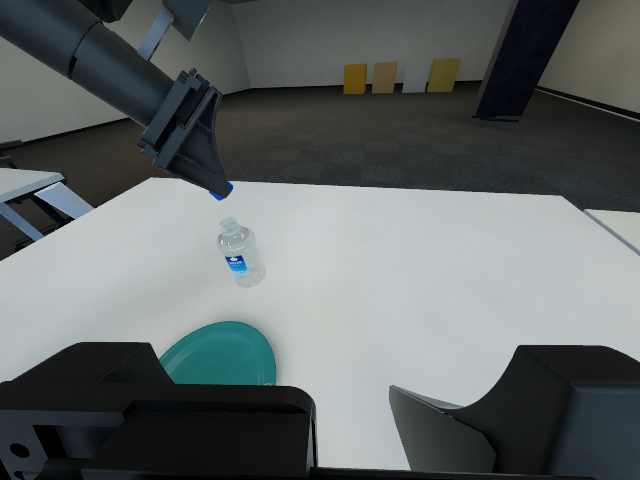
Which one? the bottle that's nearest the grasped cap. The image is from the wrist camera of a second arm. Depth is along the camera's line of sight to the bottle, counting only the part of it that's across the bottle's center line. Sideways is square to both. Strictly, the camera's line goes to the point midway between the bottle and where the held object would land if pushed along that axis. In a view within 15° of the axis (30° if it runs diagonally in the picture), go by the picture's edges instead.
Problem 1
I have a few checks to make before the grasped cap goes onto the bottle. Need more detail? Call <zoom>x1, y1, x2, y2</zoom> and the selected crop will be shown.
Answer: <zoom>170, 150, 270, 250</zoom>
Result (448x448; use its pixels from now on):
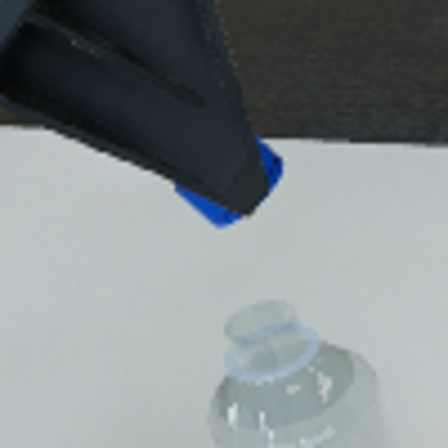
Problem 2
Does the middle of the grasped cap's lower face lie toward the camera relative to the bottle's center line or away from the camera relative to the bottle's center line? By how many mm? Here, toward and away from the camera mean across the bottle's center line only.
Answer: Unclear from this view: probably between 1.0 mm toward and 12.0 mm away. I'd look again from closer, or from another side.
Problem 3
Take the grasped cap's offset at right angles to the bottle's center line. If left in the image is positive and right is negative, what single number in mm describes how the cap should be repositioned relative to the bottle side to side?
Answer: +11.5 mm
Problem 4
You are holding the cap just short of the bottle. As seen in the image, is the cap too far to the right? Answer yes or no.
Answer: Yes
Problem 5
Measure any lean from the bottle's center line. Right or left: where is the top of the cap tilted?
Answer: left
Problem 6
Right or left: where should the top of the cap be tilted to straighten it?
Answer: right
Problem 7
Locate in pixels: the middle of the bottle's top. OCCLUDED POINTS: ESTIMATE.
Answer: (260, 320)
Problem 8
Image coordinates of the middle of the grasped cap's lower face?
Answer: (247, 191)
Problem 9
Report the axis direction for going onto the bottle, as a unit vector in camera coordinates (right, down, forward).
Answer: [0.05, 0.75, 0.66]
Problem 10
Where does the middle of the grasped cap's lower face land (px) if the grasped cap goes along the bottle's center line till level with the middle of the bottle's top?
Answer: (290, 301)
